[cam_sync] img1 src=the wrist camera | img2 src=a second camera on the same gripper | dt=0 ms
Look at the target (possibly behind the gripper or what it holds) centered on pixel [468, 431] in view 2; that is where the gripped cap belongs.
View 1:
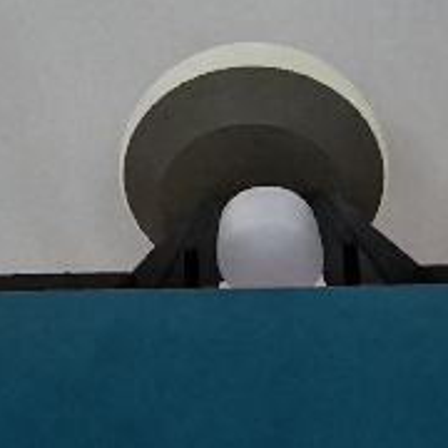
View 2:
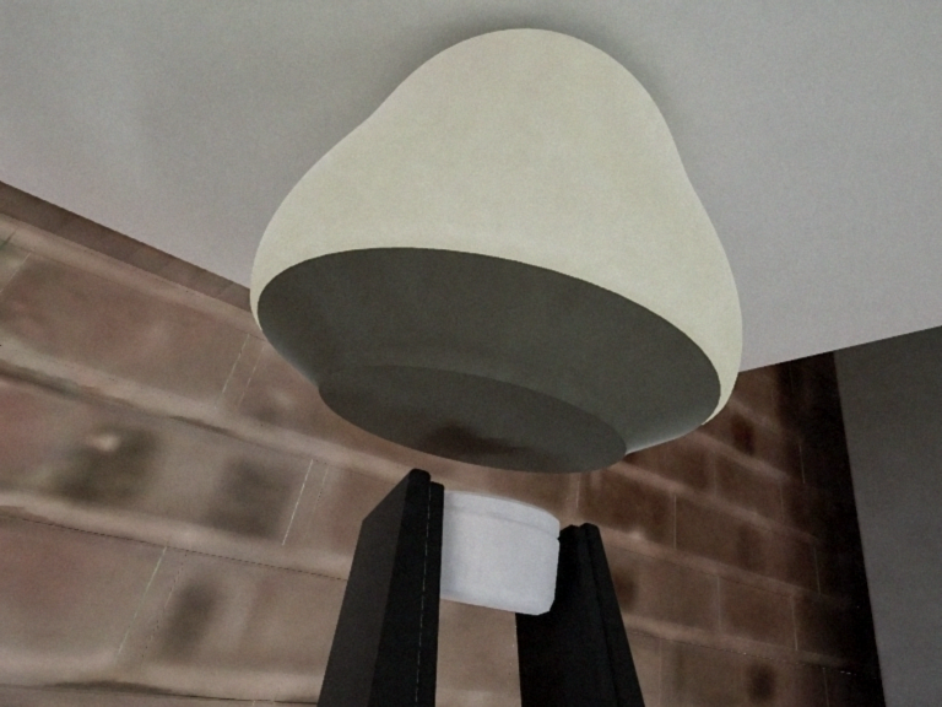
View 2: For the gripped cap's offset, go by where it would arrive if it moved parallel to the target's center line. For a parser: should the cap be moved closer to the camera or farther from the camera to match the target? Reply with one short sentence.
It should be moved farther from the camera.
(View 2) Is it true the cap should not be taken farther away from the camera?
No
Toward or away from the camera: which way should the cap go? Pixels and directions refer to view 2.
Away from the camera
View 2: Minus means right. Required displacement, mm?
7 mm
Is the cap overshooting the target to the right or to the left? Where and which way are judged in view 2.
right
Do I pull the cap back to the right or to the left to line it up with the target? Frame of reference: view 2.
left
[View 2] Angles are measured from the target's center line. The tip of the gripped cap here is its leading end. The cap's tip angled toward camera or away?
away
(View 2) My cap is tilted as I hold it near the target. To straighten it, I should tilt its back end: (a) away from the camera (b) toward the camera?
a
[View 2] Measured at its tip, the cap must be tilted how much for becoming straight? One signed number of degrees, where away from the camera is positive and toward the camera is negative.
-4°
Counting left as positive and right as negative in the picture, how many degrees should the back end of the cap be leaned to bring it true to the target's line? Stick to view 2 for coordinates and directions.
2°
